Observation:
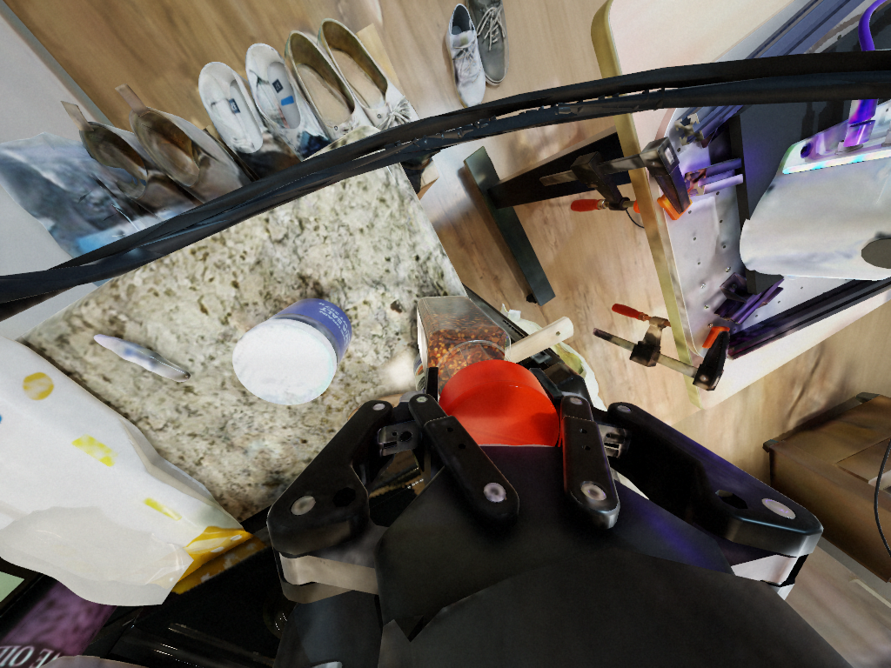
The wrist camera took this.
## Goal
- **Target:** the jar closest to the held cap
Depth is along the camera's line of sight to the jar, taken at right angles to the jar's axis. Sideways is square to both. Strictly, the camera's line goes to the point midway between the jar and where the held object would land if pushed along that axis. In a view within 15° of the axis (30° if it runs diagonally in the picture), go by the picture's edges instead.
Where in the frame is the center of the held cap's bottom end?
[490, 406]
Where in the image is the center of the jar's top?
[483, 397]
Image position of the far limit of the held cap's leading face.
[509, 443]
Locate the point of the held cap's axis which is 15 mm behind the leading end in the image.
[496, 426]
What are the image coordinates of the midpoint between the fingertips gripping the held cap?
[481, 379]
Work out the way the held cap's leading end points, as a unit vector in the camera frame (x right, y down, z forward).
[0.00, -0.36, 0.93]
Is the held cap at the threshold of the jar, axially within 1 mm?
No
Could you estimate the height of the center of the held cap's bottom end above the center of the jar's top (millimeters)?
12.3
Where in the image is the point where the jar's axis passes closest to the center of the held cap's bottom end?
[490, 410]
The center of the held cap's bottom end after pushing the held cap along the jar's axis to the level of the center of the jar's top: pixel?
[483, 393]
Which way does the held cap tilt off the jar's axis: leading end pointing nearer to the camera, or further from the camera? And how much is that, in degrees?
5° further
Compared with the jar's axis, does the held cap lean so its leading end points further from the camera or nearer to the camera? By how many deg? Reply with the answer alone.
5° further
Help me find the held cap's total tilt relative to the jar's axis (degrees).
10
